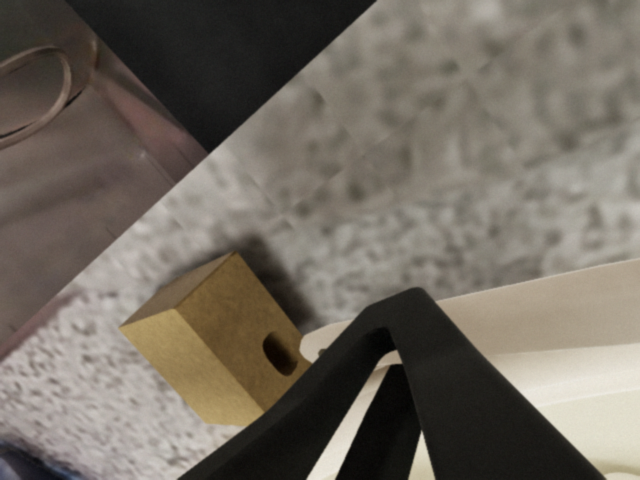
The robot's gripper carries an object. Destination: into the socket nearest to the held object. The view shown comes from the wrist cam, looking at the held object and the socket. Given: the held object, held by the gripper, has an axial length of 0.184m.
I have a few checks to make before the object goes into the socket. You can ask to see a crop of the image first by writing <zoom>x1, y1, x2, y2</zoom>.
<zoom>200, 300, 340, 440</zoom>
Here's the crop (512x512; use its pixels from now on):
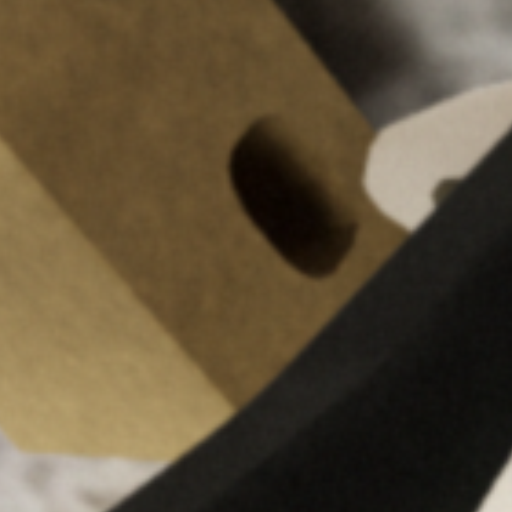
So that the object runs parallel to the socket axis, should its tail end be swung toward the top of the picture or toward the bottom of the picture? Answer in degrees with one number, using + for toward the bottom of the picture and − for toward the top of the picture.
1
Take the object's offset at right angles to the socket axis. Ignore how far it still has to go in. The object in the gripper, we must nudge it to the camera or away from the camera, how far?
Away from the camera, 4.9 mm.
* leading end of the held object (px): (384, 187)
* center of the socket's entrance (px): (295, 195)
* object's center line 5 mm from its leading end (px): (430, 180)
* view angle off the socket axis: 38°
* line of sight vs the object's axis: 43°
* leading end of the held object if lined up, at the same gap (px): (430, 177)
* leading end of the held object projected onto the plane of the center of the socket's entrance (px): (249, 205)
